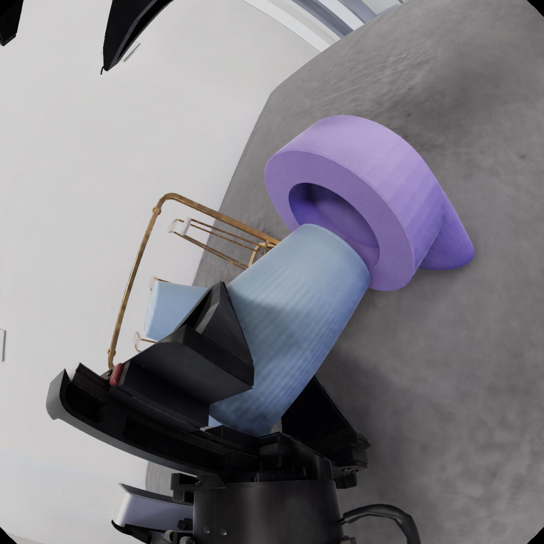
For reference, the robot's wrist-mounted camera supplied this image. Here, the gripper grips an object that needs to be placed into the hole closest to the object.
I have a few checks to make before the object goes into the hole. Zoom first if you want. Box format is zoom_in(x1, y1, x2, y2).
zoom_in(210, 160, 460, 410)
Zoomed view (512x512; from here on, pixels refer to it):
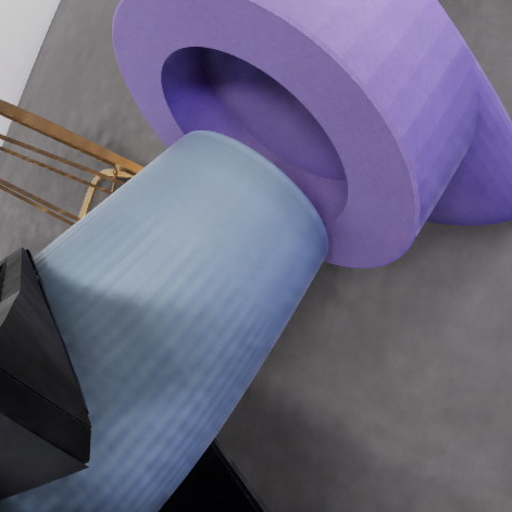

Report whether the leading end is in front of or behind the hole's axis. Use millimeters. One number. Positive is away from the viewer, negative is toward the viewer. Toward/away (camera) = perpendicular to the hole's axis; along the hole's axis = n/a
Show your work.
Leading end at x=253, y=197, hole at x=248, y=141
Gap along the axis ≈ 1.3 mm
Pushed straight in, it lands at x=256, y=194
Its miss has a component of 34.1 px away from the viewer
Scale that way ≈ 1.45 px/mm
Offset = 34.1 / 1.45 = 23.5 mm
Final answer: 23.5

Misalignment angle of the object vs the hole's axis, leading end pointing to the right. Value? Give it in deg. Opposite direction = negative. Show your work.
Leading end at x=253, y=197
50 mm back along its center line: x=147, y=320
If it were straight, that would be at x=146, y=318
The difference has a component of 2.2 px to the right
At about 3.45 px/mm, that's 2.2 / 3.45 = 0.6 mm
Its tail end leans asin(0.6 / 50) = 1° that way, so its leading end points to the left
Final answer: -1

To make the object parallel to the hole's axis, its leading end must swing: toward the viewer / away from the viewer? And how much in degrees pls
Away, 1°

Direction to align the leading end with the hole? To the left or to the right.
Left

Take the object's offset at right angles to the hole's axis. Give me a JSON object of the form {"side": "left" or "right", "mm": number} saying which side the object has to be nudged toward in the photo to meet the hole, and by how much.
{"side": "left", "mm": 11.8}
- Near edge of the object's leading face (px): x=283, y=169
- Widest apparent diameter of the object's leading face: 185 px
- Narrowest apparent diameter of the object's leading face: 69 px
